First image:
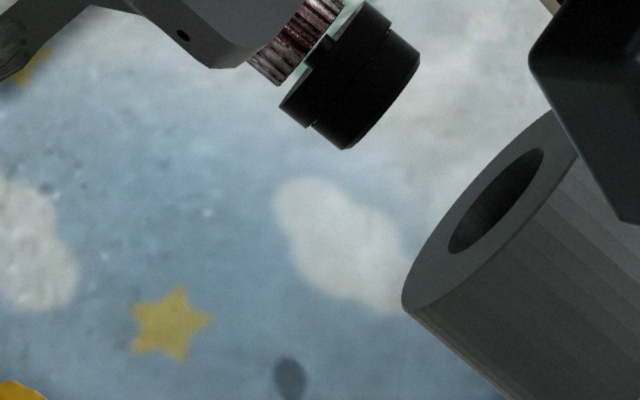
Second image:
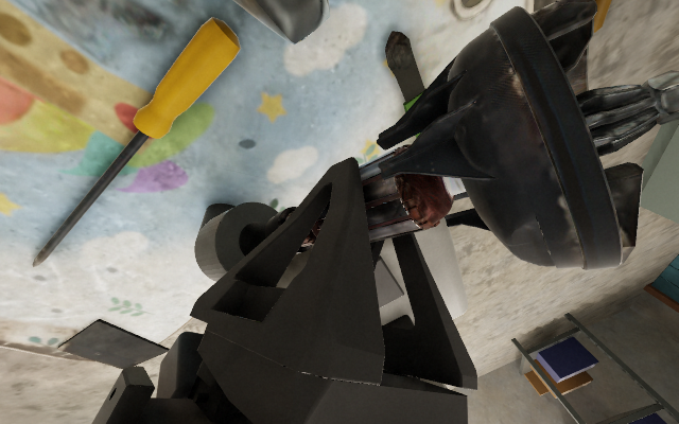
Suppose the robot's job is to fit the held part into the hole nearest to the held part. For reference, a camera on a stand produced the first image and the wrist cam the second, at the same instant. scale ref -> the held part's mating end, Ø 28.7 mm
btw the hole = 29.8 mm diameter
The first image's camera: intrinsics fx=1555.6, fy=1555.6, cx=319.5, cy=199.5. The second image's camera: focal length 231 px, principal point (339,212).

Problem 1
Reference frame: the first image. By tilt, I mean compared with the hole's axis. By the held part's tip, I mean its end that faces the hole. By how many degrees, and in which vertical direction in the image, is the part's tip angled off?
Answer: 2° up

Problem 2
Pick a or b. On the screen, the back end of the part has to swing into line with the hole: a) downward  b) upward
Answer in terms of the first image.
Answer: b

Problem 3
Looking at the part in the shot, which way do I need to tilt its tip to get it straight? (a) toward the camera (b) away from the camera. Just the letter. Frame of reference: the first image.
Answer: b

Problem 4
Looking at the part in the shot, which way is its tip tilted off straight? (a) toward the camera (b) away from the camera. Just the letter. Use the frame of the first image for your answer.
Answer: a

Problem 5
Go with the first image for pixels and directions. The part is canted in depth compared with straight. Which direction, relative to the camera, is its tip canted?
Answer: Toward the camera
